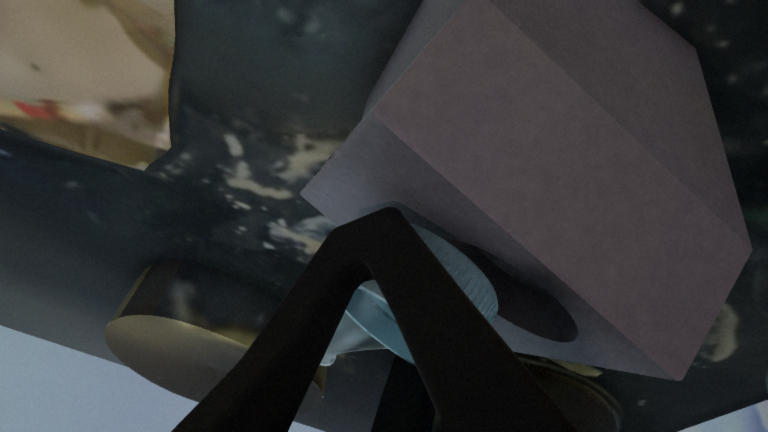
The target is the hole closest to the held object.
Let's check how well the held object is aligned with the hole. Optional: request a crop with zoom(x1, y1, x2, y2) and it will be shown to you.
zoom(270, 22, 680, 432)
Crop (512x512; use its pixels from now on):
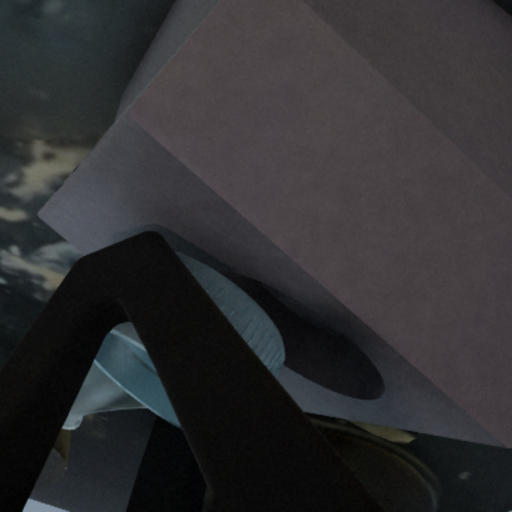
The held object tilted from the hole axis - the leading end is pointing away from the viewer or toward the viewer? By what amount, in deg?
Away, 6°
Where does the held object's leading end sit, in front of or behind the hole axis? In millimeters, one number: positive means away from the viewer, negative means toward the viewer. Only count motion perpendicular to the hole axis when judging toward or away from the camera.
-0.9
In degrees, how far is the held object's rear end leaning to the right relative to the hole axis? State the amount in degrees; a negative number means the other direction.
1
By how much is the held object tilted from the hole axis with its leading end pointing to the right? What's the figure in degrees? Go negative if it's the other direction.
-1
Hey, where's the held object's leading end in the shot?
(207, 306)
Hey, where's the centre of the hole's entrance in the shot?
(289, 336)
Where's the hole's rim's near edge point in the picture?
(315, 311)
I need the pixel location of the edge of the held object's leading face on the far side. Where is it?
(194, 333)
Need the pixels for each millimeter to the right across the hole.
6.3
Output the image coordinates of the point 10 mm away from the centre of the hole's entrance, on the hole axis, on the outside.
(256, 386)
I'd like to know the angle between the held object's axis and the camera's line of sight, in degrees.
69°
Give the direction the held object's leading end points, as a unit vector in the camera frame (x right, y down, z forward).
[0.58, -0.73, 0.37]
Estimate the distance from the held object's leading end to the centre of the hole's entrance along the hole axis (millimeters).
4.1 mm
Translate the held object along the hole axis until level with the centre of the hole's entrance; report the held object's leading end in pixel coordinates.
(221, 287)
